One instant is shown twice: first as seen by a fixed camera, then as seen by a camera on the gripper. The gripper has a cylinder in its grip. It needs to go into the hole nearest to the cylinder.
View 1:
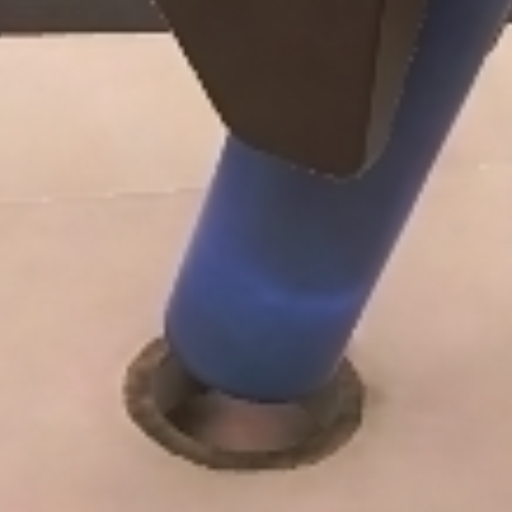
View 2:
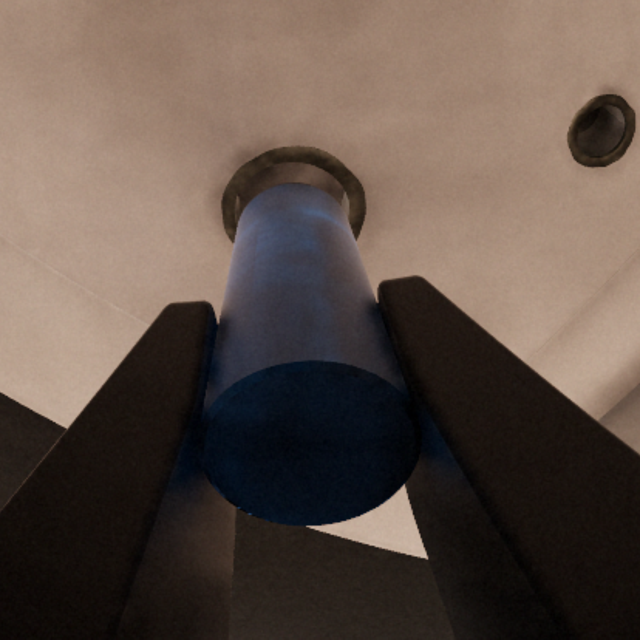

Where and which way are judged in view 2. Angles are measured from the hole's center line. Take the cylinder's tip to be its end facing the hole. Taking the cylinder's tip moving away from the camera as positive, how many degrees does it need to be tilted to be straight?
-13.6°
